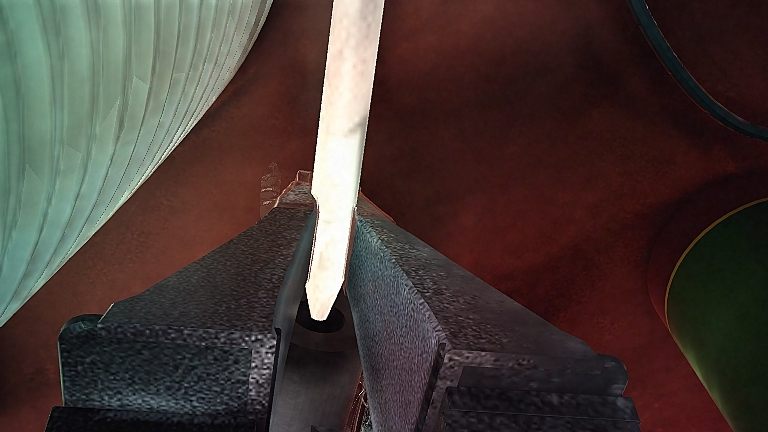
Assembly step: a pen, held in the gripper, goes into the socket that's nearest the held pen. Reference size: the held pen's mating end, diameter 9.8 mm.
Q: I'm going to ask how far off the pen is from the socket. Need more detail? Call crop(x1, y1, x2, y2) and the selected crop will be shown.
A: crop(190, 180, 430, 420)
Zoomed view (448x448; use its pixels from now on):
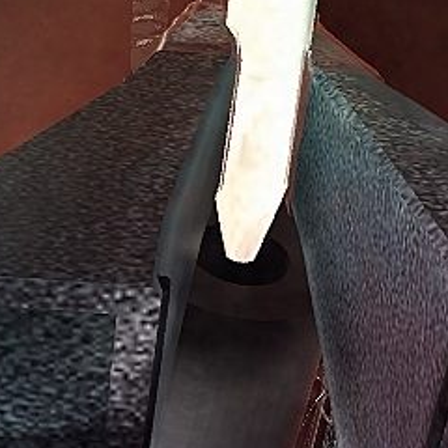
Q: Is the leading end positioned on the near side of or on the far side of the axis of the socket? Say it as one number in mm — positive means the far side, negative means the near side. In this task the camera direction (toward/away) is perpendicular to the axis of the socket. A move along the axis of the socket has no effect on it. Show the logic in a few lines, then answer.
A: Leading end at (240, 255), socket at (239, 254)
Gap along the axis ≈ 3.3 mm
Pushed straight in, it lands at (234, 277)
Its miss has a component of 23.9 px to the near side
Scale that way ≈ 4.67 px/mm
Offset = 23.9 / 4.67 = 5.1 mm
Answer: -5.1
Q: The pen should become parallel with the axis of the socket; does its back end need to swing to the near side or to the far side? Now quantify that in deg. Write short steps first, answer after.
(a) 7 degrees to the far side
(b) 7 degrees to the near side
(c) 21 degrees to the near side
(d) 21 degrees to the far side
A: If it were straight, the pen would be seen about 56° from end-on
It's seen about 63° from end-on
Its back end leans 63 - 56 = 7° to the far side, so its leading end points to the near side
Answer: b
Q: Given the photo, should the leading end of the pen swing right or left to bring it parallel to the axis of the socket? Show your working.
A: Leading end at (240, 255)
20 mm back along its center line: (260, 100)
If it were straight, that would be at (277, 112)
The difference has a component of 19.6 px left
At about 8.75 px/mm, that's 19.6 / 8.75 = 2.2 mm
Its back end leans asin(2.2 / 20) = 6° that way, so its leading end points right
Answer: Left
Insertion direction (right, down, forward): [-0.24, 0.86, 0.44]
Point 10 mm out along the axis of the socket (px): (257, 186)
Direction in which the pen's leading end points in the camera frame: [-0.14, 0.93, 0.34]
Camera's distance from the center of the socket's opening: 19.9 cm
